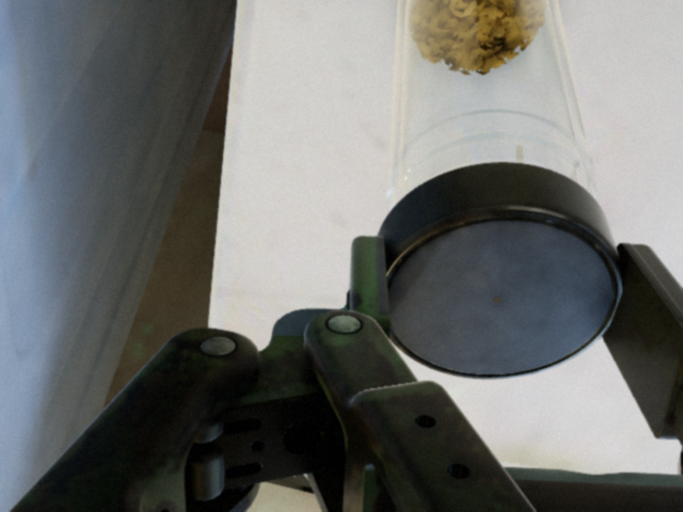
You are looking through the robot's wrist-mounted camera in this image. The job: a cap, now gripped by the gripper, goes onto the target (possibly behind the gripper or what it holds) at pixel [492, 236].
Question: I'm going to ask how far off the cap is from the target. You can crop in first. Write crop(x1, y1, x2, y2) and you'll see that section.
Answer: crop(280, 90, 670, 480)
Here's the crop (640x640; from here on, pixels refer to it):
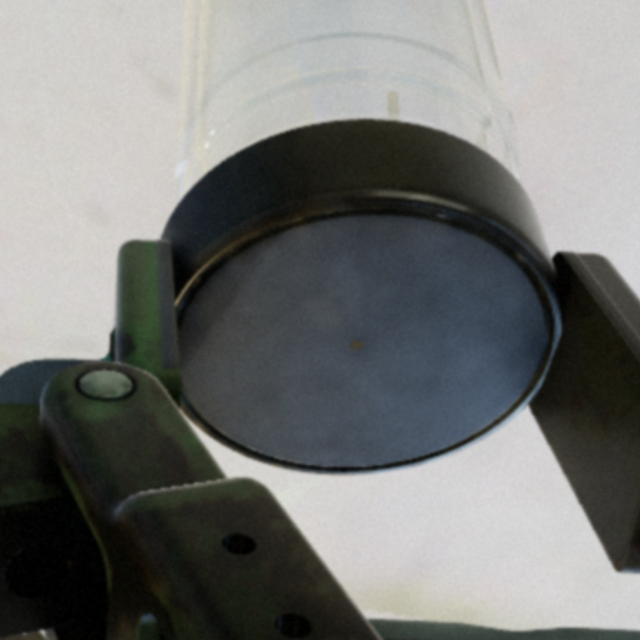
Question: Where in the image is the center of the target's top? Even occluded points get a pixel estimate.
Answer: (348, 240)
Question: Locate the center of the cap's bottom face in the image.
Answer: (345, 272)
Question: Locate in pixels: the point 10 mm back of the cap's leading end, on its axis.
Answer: (353, 326)
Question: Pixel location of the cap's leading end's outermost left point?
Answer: (155, 290)
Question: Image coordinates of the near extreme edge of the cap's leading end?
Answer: (337, 117)
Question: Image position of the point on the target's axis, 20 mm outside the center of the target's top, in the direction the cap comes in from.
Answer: (354, 353)
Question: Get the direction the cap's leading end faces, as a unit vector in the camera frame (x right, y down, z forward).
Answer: [0.03, -0.68, 0.73]
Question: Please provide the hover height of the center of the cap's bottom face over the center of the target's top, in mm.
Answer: 6 mm
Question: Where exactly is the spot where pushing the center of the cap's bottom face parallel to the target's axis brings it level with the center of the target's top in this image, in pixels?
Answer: (344, 241)
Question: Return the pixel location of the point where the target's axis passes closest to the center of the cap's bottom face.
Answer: (350, 271)
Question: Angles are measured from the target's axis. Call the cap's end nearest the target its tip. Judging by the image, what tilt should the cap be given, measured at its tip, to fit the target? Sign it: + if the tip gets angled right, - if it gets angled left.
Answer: 4°
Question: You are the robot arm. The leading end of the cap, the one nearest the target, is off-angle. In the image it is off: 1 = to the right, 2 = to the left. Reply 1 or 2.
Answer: 2
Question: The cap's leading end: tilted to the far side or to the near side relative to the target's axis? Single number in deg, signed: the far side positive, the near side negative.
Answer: 2
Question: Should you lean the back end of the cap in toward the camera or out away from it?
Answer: away
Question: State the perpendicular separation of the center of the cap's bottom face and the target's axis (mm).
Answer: 1 mm
